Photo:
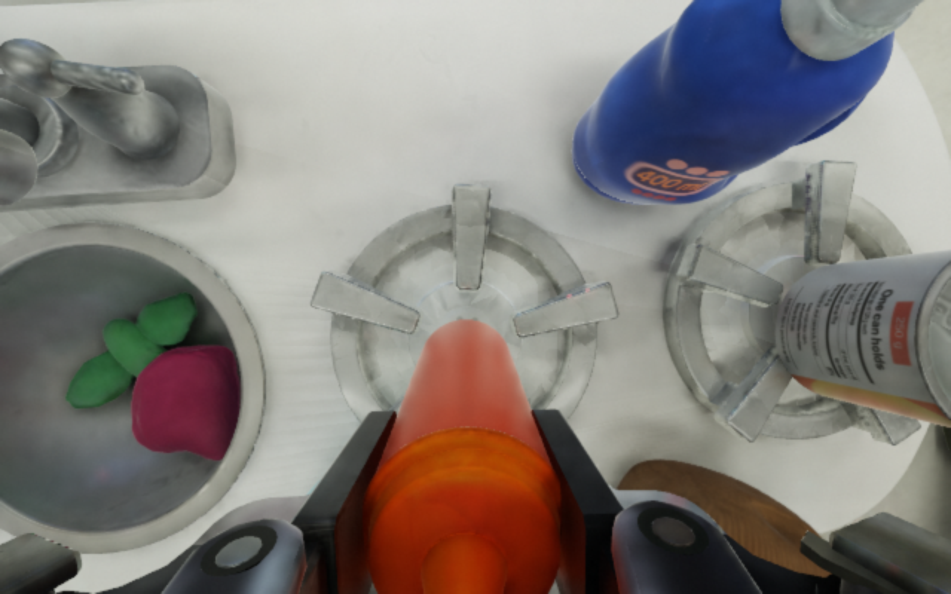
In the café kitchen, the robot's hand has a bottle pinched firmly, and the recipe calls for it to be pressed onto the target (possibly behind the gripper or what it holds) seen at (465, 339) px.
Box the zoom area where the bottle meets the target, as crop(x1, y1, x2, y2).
crop(270, 244, 620, 594)
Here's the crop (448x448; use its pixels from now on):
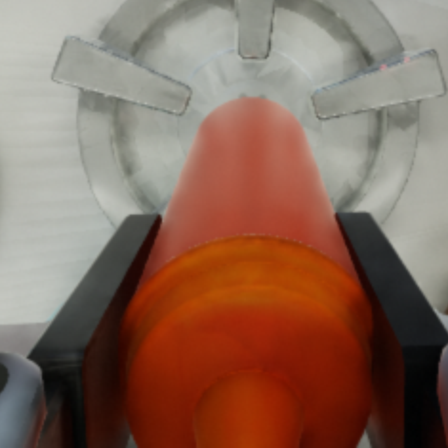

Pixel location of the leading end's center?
(250, 152)

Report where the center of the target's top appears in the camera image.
(250, 122)

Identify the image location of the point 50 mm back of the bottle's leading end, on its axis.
(250, 229)

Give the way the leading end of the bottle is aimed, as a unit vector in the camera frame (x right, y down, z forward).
[-0.02, -0.13, 0.99]

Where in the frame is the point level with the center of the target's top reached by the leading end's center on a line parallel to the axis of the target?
(249, 135)

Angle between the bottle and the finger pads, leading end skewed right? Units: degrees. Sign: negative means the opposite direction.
-0.4

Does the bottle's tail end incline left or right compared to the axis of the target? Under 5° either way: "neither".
neither

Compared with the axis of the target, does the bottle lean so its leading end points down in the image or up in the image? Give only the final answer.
up

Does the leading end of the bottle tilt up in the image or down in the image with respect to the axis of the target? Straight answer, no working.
up

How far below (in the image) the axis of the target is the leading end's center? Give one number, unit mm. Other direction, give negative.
5
